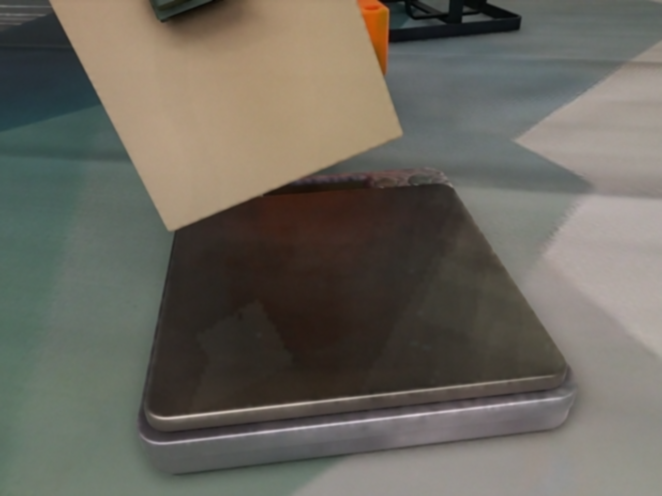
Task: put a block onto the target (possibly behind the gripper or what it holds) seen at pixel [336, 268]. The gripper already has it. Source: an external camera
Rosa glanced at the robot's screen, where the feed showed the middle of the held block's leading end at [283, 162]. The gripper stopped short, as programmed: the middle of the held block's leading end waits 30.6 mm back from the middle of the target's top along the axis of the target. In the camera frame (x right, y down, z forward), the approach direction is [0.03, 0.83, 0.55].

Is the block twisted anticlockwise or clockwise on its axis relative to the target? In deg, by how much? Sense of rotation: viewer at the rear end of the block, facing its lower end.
2° anticlockwise
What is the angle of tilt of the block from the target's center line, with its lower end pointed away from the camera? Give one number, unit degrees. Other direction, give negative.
-14
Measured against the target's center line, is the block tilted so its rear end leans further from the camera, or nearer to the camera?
Further
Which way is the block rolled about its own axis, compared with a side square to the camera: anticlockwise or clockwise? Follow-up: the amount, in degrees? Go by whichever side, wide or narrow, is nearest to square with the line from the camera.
3° clockwise
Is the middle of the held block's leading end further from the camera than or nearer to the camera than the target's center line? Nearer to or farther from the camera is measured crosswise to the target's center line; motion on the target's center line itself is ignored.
Further
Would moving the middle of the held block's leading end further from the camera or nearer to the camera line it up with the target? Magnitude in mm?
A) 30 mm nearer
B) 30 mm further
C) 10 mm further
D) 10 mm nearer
D
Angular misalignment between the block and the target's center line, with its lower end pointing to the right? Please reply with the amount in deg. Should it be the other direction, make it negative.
19
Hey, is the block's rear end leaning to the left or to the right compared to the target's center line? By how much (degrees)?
19° left
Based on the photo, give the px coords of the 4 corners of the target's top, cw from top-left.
[181, 201], [451, 179], [578, 374], [137, 424]
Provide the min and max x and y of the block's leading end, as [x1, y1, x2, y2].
[168, 111, 405, 233]
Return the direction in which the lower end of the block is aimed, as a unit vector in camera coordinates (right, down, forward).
[0.37, 0.87, 0.33]
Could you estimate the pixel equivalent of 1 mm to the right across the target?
3.4
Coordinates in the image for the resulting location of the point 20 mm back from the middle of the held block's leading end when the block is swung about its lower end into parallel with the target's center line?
[278, 93]
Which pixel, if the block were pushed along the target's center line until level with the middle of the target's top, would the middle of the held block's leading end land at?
[290, 251]
